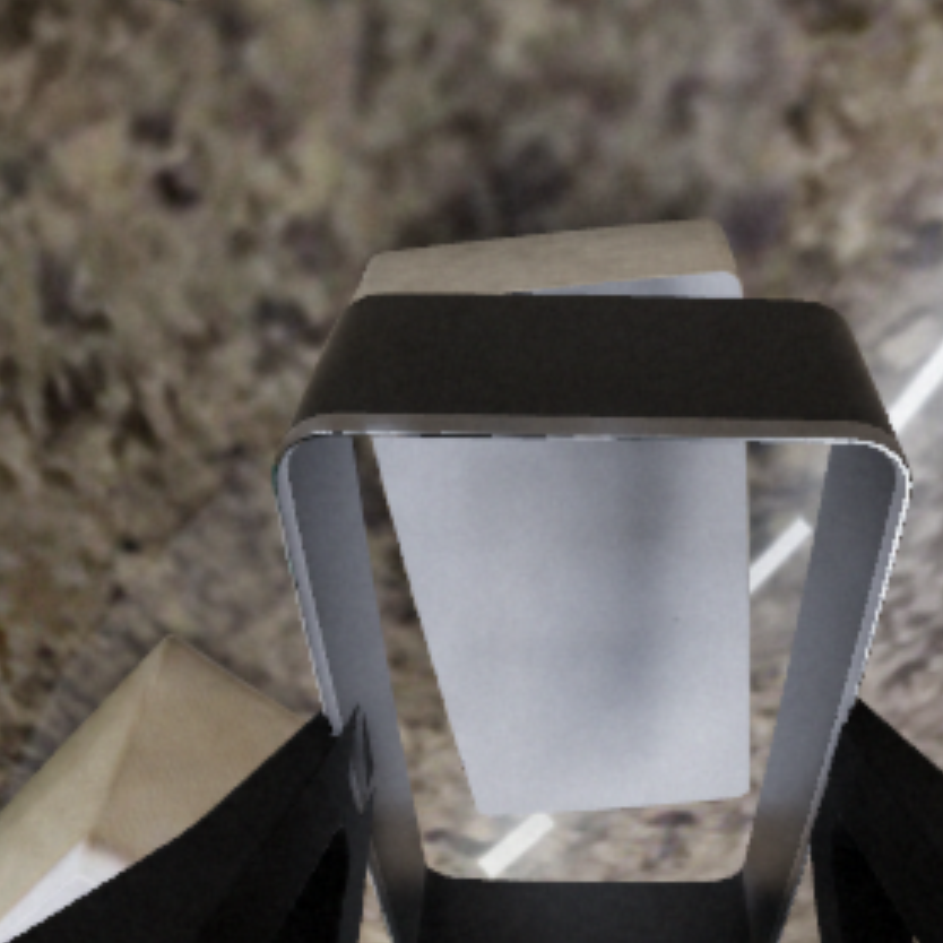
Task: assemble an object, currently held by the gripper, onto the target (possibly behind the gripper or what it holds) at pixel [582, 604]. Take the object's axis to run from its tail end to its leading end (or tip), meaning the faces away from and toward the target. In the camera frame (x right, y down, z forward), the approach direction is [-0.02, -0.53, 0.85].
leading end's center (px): (587, 671)
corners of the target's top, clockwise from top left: (336, 306), (746, 265), (751, 797), (475, 818)
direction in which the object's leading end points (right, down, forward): [-0.01, -0.55, 0.83]
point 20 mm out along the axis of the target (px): (583, 704)
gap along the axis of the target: 22.4 mm
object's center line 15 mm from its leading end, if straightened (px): (588, 764)
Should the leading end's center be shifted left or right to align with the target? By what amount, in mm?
0.6 mm left
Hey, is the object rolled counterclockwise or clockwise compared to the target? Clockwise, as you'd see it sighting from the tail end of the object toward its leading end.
clockwise
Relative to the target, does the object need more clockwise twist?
No.
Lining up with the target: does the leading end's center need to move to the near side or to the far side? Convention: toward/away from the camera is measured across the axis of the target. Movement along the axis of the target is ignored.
far side
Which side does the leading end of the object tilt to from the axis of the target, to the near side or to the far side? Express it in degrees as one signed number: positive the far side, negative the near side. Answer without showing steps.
-2
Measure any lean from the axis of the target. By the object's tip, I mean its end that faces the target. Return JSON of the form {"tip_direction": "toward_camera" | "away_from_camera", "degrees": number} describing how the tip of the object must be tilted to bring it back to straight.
{"tip_direction": "away_from_camera", "degrees": 2}
